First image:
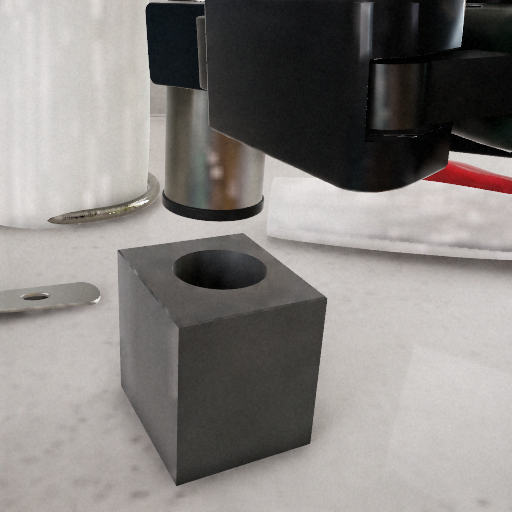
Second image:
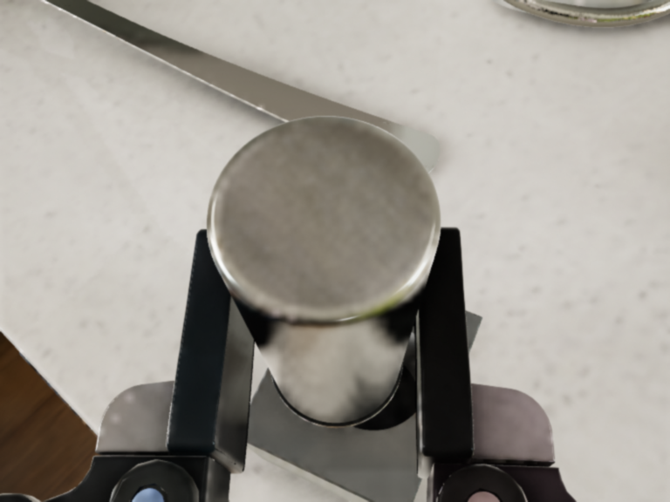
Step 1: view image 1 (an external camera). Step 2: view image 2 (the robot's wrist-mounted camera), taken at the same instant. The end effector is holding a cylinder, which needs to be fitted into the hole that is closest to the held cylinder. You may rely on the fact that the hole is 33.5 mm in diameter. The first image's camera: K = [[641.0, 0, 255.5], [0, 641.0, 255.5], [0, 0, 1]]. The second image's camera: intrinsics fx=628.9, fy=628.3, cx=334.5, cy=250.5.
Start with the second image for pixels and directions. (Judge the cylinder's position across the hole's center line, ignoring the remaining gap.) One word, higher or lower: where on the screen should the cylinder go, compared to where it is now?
higher
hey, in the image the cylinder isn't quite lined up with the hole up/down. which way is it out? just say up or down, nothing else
down
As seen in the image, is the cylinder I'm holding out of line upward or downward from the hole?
downward
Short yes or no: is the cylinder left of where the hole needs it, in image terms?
Yes
